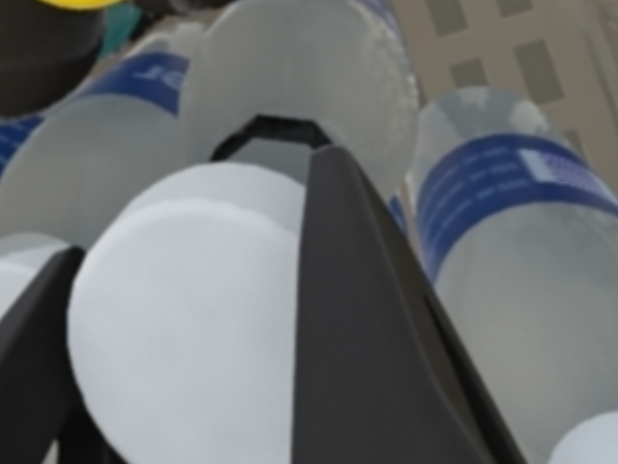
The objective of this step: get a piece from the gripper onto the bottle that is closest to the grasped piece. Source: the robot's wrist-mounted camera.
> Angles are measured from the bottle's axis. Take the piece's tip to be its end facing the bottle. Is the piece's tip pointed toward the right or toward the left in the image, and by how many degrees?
Toward the right, 7°
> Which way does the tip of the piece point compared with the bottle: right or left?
Right
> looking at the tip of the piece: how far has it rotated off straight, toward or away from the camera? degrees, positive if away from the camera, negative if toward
+2°
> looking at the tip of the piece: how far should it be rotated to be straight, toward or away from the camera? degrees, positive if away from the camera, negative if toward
-2°
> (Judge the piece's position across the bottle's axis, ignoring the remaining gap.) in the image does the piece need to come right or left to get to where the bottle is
right
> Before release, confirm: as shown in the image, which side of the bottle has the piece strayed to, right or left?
Left
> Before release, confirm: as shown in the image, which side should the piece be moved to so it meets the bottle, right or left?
Right
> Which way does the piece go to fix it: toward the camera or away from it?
Away from the camera, 7.0 mm.
